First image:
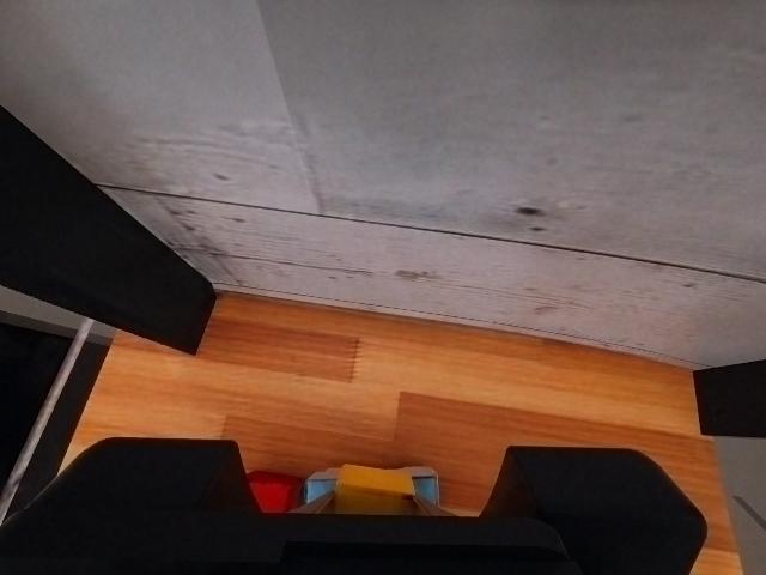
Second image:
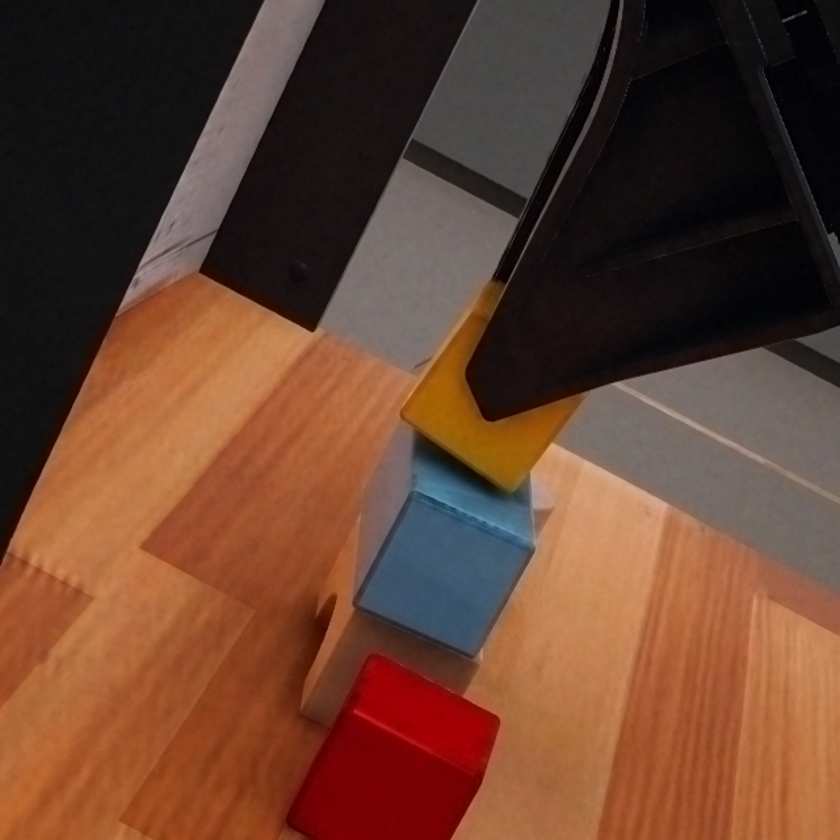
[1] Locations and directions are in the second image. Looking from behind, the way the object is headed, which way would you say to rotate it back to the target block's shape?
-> Counterclockwise.
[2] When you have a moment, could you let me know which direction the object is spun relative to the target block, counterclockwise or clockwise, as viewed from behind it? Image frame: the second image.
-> Clockwise
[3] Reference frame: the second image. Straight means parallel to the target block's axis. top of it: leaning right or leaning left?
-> right
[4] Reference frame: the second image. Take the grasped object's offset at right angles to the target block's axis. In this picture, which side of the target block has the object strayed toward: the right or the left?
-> It has strayed toward the left.
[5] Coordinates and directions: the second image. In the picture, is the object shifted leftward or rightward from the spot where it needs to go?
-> It's shifted leftward.
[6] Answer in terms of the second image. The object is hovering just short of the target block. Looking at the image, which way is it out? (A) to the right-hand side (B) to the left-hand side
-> B
